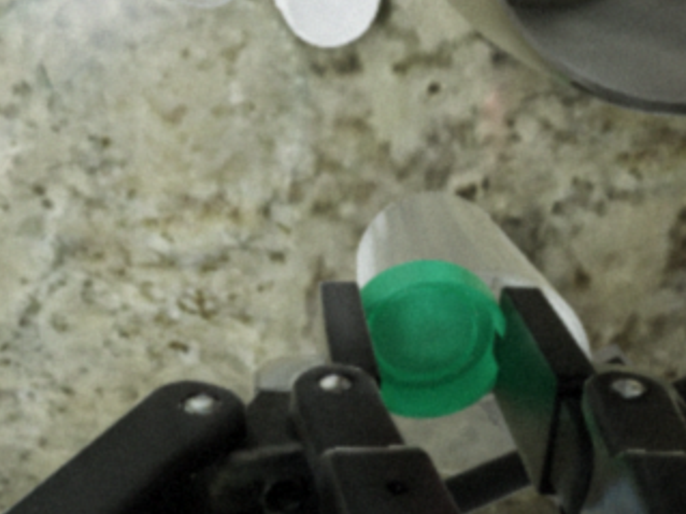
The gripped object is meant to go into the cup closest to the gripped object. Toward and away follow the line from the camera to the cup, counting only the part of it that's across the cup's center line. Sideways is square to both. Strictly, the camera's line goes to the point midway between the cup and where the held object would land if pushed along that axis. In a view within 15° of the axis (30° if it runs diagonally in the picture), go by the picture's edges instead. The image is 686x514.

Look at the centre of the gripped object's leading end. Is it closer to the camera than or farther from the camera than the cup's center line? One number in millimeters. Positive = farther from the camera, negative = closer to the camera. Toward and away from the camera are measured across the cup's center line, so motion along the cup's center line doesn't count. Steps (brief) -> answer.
Leading end at (421, 327), cup at (473, 378)
Gap along the axis ≈ 23.9 mm
Pushed straight in, it lands at (407, 280)
Its miss has a component of 112.7 px closer to the camera
Scale that way ≈ 4.03 px/mm
Offset = 112.7 / 4.03 = 28.0 mm
Answer: -28.0

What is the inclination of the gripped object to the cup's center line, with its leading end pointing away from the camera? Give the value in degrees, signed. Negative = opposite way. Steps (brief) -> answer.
If it were straight, the gripped object would be seen about 26° from end-on
It's seen about 32° from end-on
Its tail end leans 32 - 26 = 6° farther from the camera, so its leading end points closer to the camera
Answer: -6

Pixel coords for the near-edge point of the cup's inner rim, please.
(441, 282)

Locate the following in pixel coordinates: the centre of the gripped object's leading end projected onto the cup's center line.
(494, 434)
